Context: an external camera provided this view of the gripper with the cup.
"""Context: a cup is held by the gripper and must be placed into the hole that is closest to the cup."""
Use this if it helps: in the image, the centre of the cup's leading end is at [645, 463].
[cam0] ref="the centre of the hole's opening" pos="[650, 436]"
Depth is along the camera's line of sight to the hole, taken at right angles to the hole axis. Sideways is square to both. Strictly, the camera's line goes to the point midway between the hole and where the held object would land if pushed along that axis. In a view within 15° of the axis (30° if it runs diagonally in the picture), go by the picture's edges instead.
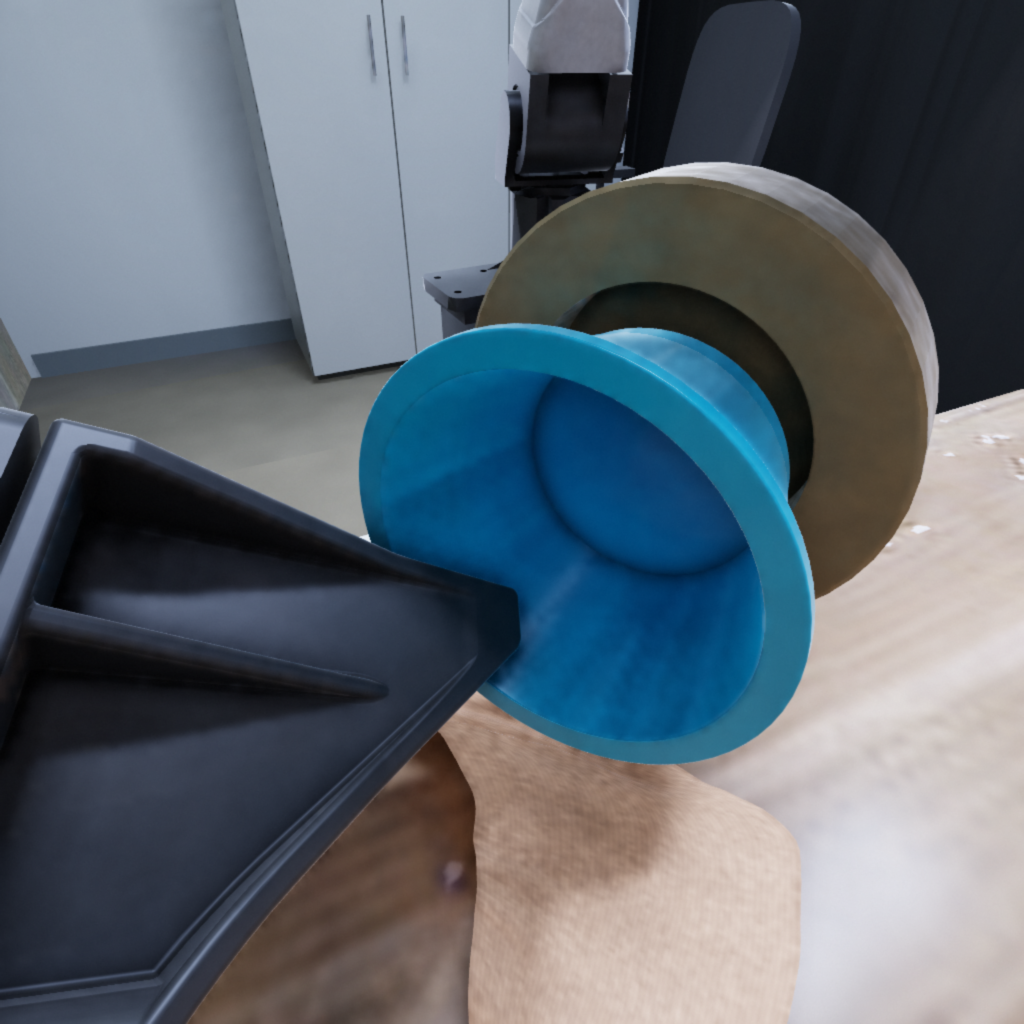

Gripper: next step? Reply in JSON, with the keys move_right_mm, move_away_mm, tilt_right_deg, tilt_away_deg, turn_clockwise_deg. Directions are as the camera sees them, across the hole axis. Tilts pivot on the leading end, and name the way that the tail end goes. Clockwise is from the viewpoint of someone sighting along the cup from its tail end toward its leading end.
{"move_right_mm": -2.9, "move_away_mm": -2.5, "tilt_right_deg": 0, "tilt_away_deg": 3, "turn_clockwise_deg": 0}
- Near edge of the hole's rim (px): [755, 322]
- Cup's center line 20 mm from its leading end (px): [603, 509]
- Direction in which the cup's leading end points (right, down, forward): [0.53, -0.47, 0.70]
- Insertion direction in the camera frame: [0.56, -0.50, 0.66]
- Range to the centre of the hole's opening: 12.8 cm
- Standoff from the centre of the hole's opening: 4.5 mm
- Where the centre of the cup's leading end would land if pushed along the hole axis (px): [654, 453]
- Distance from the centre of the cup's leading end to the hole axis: 3.9 mm
